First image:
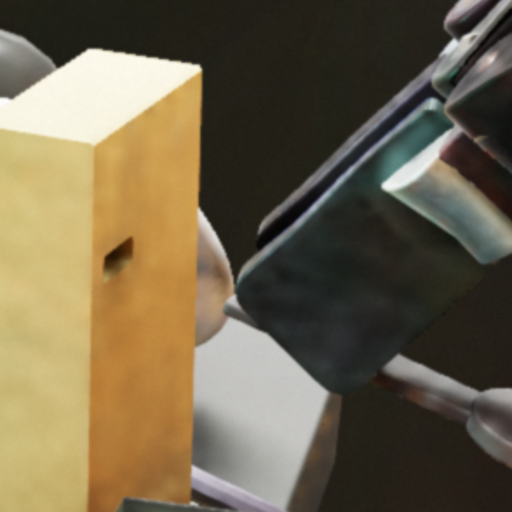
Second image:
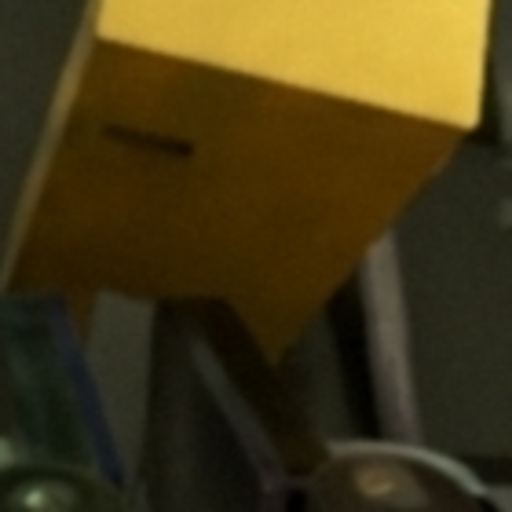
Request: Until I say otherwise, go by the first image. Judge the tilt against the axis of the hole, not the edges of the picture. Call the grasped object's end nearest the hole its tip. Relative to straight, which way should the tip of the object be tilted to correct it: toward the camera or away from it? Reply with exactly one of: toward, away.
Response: away

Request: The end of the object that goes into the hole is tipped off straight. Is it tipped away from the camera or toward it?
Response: toward

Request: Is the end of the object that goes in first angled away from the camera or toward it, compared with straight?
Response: toward

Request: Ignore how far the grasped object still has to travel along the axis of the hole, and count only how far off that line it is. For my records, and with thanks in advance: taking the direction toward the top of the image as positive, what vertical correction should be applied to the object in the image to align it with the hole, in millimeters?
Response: +2.3 mm

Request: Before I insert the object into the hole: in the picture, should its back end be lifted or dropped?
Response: Lifted

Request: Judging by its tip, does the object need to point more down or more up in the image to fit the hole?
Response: down

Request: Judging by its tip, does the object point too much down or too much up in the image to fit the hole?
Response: up

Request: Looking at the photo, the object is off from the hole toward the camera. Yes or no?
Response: No

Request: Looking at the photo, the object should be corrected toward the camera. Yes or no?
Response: Yes
